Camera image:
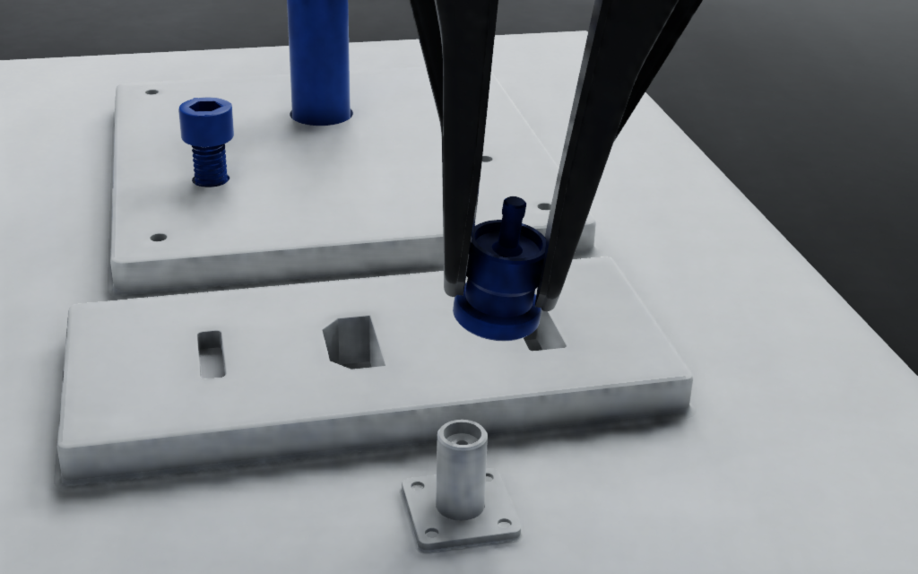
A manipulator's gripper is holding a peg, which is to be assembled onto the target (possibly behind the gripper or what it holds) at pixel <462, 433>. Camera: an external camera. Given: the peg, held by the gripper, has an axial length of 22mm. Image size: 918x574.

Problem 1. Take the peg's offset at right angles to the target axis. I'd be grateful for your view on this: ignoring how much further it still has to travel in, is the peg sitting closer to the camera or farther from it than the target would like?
farther
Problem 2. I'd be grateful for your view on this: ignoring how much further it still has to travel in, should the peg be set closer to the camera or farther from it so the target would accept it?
closer
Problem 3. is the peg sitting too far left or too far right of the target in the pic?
too far right
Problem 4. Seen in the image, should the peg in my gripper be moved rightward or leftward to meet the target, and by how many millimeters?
Leftward, 5 mm
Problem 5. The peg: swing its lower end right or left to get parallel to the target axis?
Right
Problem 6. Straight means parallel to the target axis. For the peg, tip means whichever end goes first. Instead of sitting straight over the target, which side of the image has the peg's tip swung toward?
Left
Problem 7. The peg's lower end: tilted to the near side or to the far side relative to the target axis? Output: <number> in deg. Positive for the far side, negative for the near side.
3
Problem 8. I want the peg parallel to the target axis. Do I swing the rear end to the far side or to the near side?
Far side
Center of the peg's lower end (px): (495, 316)
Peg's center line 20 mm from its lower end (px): (513, 210)
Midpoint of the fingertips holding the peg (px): (504, 295)
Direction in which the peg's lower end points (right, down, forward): [-0.12, 0.83, 0.54]
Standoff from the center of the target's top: 0.018 m
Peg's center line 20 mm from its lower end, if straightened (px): (500, 206)
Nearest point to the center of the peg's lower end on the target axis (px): (465, 339)
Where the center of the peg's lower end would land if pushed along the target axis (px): (491, 409)
